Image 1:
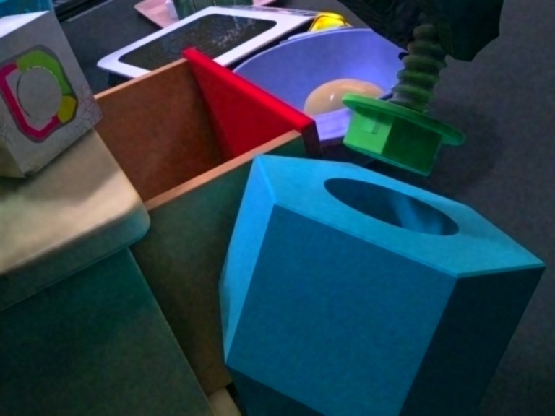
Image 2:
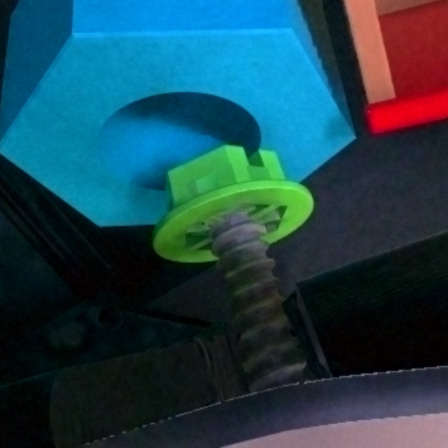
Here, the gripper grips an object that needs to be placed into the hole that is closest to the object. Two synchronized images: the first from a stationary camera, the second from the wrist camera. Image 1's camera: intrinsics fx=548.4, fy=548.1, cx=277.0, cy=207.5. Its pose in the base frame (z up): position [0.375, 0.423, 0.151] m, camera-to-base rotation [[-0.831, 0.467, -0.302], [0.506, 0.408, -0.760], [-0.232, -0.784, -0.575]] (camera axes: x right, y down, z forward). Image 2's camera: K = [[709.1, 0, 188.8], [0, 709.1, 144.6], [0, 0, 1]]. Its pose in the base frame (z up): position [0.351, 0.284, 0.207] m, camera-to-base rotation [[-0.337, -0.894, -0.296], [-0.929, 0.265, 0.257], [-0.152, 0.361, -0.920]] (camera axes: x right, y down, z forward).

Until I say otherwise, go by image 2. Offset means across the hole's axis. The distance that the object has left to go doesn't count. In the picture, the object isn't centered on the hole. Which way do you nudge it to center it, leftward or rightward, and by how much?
Leftward, 8.1 mm
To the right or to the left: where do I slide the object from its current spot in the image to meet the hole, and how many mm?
To the left, 8.1 mm
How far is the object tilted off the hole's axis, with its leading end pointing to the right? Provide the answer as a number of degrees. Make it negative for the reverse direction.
-9.6
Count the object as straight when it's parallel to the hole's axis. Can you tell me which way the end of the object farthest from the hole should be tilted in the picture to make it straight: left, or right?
Left
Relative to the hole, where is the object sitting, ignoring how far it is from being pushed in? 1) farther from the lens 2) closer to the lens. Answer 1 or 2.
2
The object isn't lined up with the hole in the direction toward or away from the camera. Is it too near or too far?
Too near
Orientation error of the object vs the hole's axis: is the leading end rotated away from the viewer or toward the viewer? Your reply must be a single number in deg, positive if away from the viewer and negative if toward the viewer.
-7.1
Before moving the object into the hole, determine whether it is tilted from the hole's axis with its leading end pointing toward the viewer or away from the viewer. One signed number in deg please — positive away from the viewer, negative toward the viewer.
-7.1
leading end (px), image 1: (386, 160)
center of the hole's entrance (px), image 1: (390, 204)
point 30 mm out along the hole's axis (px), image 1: (431, 94)
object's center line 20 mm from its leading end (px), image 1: (413, 90)
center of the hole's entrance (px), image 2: (178, 145)
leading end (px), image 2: (218, 175)
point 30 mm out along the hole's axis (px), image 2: (187, 266)
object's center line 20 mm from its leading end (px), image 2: (243, 260)
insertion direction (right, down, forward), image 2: [-0.07, -0.80, 0.59]
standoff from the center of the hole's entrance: 9.7 mm
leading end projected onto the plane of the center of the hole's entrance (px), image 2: (214, 139)
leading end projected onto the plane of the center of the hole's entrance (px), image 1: (374, 192)
